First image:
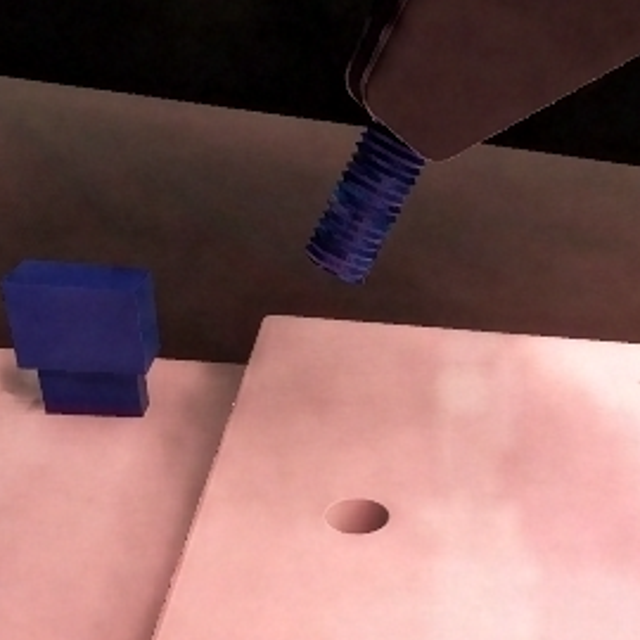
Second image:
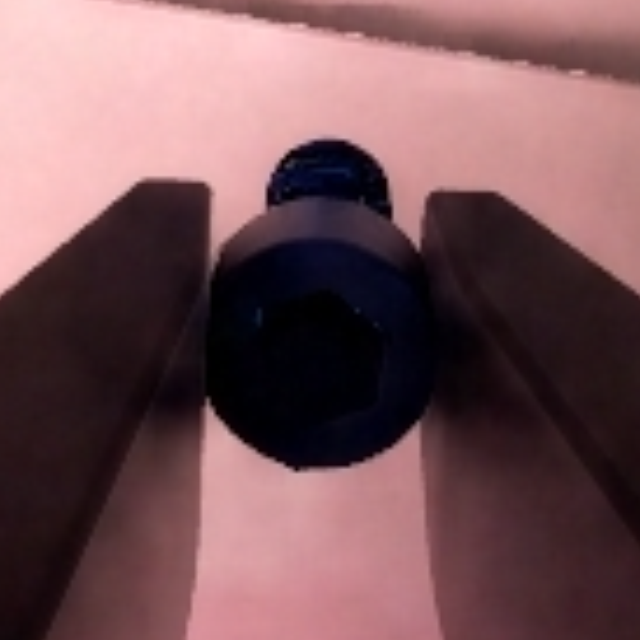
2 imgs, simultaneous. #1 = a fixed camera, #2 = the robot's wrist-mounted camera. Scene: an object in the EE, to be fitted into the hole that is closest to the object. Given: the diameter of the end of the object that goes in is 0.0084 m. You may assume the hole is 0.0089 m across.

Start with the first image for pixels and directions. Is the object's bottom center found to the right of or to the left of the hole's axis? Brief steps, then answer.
Bottom at [334, 266], hole at [357, 514]
Gap along the axis ≈ 35.1 mm
Pushed straight in, it lands at [333, 494]
Its miss has a component of 24.5 px left
Scale that way ≈ 6.93 px/mm
Offset = 24.5 / 6.93 = 3.5 mm
Final answer: left

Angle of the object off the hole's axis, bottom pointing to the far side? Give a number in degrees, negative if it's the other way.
-3

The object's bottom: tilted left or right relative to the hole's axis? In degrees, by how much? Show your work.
Bottom at [334, 266]
10 mm back along its center line: [367, 195]
If it were straight, that would be at [334, 186]
The difference has a component of 33.6 px right
At about 8.46 px/mm, that's 33.6 / 8.46 = 4.0 mm
Its top leans asin(4.0 / 10) = 24° that way, so its bottom points left
Final answer: left, 24 degrees

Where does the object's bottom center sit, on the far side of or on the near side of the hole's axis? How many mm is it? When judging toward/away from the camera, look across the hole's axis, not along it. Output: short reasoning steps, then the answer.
Bottom at [334, 266], hole at [357, 514]
Gap along the axis ≈ 35.1 mm
Pushed straight in, it lands at [333, 494]
Its miss has a component of 20.7 px to the far side
Scale that way ≈ 3.8 px/mm
Offset = 20.7 / 3.8 = 5.4 mm
Final answer: far side, 5.4 mm
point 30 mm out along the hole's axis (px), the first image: [362, 322]
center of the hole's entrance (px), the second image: [262, 279]
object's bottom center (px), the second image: [328, 195]
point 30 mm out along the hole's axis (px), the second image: [244, 244]
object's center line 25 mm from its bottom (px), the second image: [321, 329]
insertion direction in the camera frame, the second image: [0.07, 0.27, 0.96]
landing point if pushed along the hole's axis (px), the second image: [332, 246]

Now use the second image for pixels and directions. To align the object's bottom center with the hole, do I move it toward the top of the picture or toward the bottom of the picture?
down

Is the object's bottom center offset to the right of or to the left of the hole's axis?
right

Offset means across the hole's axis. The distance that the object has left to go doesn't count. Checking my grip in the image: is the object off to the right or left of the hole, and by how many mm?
Right, 5.9 mm

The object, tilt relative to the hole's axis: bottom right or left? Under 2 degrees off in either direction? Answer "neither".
neither
